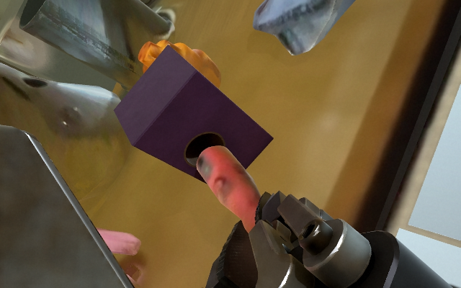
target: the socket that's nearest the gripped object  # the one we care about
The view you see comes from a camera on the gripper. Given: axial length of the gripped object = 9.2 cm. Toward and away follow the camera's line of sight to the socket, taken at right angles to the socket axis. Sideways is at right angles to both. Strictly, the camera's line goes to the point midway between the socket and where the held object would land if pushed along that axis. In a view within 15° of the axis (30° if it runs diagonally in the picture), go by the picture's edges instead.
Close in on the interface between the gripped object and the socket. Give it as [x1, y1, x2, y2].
[120, 120, 270, 270]
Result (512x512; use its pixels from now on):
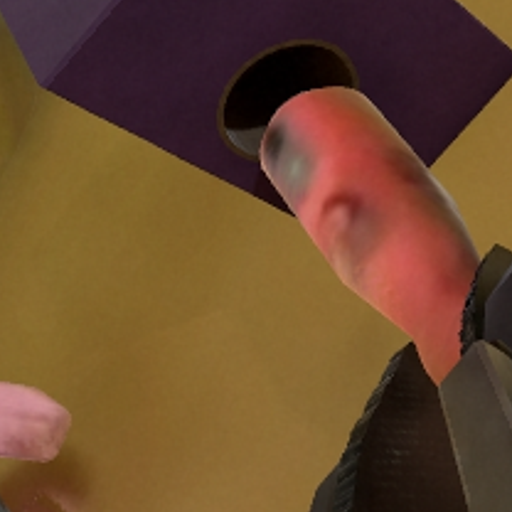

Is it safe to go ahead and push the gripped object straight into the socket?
Not yet. Shift the gripped object 3.7 mm towards the camera. Then push it straight in.
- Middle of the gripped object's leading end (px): (308, 123)
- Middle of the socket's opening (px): (290, 102)
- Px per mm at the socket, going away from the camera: 4.1
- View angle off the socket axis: 44°
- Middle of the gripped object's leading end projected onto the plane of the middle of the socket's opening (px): (300, 113)
